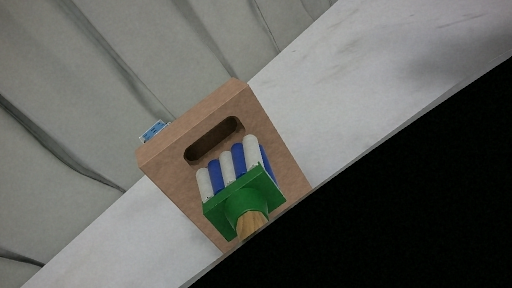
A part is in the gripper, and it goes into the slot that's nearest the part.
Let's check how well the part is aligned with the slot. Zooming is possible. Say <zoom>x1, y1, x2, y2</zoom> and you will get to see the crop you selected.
<zoom>130, 60, 350, 280</zoom>
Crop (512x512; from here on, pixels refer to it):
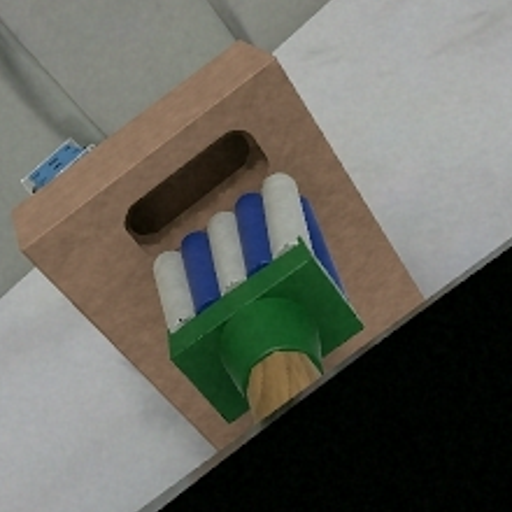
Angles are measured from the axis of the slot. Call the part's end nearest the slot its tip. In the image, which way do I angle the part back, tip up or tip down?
Tip up
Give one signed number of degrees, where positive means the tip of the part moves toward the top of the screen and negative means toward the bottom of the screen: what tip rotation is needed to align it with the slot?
2
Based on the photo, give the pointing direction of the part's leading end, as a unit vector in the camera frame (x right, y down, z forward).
[-0.20, -0.32, 0.93]
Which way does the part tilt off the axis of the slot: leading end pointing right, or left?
right
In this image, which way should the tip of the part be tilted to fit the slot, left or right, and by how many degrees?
Left, 12 degrees
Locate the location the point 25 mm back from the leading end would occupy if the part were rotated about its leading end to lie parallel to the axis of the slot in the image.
[269, 280]
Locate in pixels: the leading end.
[232, 237]
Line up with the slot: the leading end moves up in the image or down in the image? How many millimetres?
2 mm up
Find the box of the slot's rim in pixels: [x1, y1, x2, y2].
[125, 130, 267, 255]
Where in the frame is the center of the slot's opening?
[198, 193]
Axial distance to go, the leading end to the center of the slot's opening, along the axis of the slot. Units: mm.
26 mm
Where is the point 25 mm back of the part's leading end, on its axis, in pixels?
[247, 279]
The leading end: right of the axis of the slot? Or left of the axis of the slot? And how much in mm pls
1 mm right
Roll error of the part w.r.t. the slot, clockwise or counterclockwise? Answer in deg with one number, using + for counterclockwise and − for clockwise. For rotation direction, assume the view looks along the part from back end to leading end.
+1
